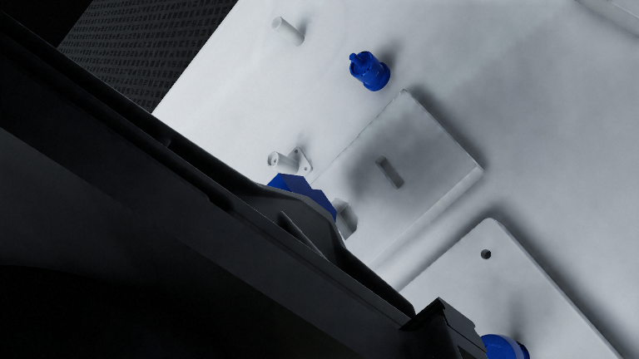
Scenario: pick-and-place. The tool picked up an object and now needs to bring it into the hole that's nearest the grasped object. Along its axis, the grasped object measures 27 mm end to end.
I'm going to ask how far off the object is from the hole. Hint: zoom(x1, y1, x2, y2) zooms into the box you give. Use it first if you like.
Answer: zoom(280, 170, 380, 270)
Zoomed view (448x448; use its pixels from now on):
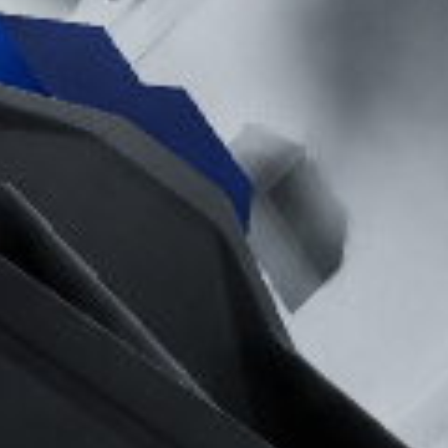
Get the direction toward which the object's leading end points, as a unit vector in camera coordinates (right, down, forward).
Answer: [0.51, 0.06, 0.86]
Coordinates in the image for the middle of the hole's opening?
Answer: (281, 204)
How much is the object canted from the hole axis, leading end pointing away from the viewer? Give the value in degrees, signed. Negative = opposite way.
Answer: 11.6
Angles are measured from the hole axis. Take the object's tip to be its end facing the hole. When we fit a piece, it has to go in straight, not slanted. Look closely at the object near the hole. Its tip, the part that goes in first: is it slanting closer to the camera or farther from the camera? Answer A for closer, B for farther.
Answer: B
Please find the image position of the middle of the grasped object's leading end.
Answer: (186, 166)
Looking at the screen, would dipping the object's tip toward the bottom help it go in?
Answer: Yes
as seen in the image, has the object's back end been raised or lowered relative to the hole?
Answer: it's been lowered.
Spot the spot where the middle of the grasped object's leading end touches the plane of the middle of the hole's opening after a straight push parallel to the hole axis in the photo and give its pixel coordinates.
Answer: (281, 201)
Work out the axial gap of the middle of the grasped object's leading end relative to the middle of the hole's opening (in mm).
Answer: 15 mm
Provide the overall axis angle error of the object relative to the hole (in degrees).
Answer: 14.9 deg
